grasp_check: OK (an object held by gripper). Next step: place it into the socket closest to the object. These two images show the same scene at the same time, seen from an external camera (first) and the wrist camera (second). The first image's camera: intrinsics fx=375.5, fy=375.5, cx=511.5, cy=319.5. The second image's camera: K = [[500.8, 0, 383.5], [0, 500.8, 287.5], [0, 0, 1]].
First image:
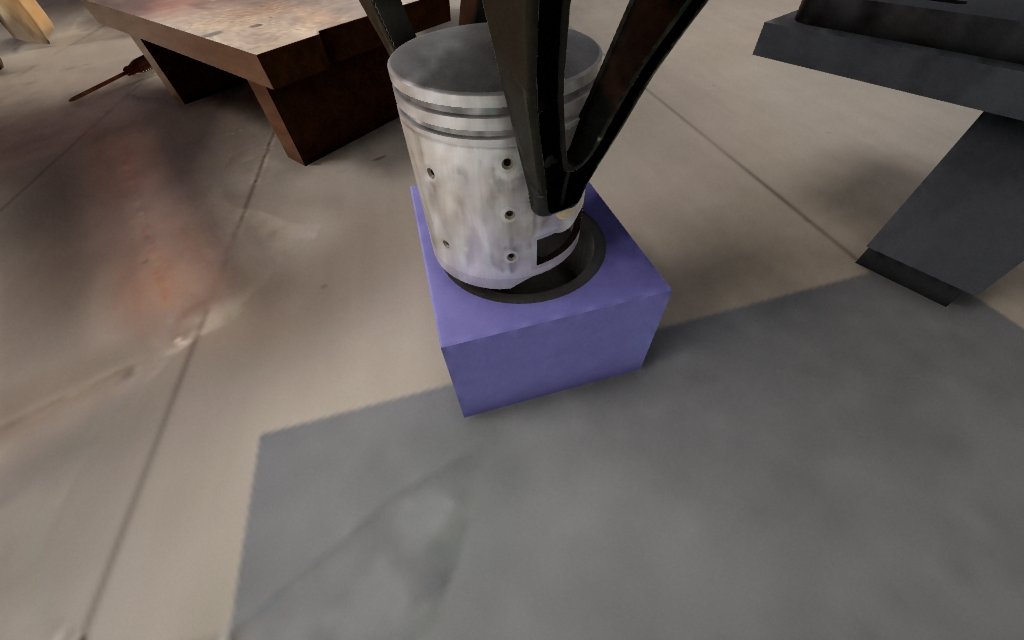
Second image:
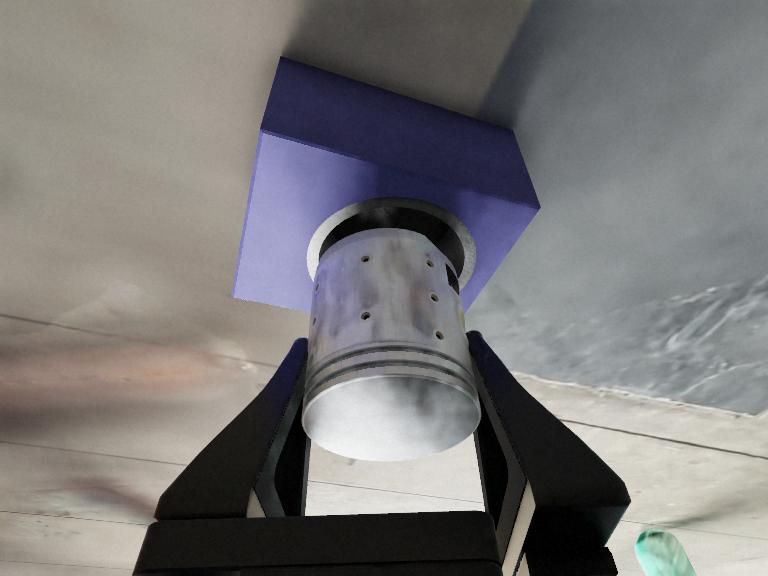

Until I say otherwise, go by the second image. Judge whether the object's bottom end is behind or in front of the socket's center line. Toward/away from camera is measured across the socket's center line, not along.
behind
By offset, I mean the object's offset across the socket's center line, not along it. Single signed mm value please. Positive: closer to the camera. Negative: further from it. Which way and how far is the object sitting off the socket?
-5.6
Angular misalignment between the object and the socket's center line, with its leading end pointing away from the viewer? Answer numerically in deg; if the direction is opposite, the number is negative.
0.3
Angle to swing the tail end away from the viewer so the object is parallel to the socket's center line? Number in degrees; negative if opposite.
0.3
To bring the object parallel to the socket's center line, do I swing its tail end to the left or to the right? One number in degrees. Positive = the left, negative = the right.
0.7
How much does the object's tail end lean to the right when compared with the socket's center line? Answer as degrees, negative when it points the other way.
0.7
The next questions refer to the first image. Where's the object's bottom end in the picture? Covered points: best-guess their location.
(505,236)
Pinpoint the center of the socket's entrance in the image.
(521,242)
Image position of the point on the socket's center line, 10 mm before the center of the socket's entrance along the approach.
(521,220)
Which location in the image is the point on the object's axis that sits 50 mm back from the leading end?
(496,89)
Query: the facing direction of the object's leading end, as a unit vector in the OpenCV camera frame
[0.03, 0.63, 0.78]
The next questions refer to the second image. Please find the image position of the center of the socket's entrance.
(391,264)
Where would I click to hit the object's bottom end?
(385,282)
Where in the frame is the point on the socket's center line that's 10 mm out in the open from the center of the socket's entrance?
(392,284)
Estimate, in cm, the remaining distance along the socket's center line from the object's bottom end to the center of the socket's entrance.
0.38 cm
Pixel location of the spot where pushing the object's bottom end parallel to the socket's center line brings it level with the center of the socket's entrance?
(385,275)
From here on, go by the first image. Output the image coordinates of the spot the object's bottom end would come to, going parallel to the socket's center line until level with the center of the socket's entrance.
(506,244)
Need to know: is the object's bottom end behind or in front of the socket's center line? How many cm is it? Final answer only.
in front, 0.10 cm
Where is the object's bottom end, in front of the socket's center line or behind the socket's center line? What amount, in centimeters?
in front, 0.10 cm
